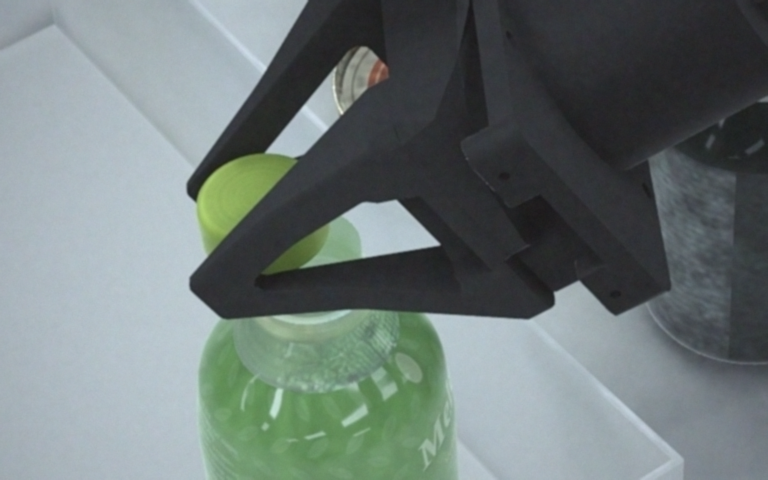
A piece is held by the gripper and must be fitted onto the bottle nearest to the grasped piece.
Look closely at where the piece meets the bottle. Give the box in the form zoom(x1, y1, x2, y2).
zoom(30, 40, 400, 410)
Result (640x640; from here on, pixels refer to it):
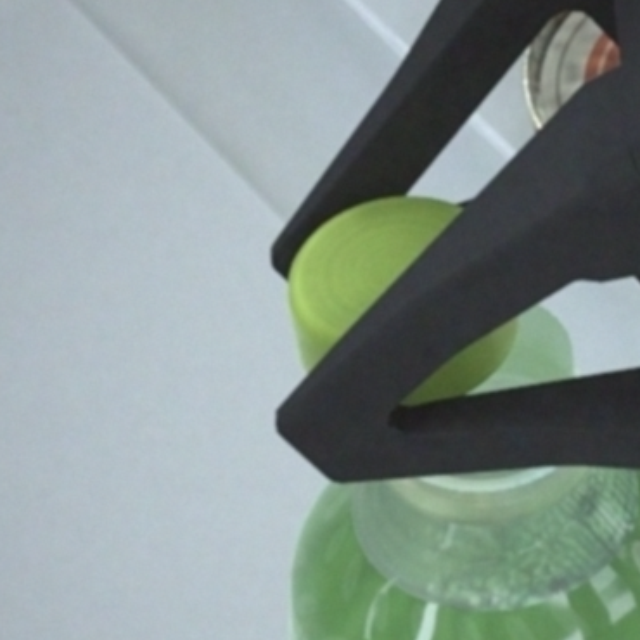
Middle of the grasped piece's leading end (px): (407, 330)
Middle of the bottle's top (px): (479, 359)
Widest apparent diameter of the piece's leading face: 224 px
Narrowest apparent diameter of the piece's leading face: 160 px
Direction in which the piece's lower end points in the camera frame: [0.12, 0.68, 0.73]
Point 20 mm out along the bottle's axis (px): (467, 257)
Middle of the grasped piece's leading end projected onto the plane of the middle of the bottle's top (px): (412, 366)
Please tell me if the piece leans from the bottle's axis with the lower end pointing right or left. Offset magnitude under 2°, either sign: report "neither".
Right
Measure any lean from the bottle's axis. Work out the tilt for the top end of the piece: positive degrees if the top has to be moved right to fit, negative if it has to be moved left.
+3°
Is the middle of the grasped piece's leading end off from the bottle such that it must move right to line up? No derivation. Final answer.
Yes
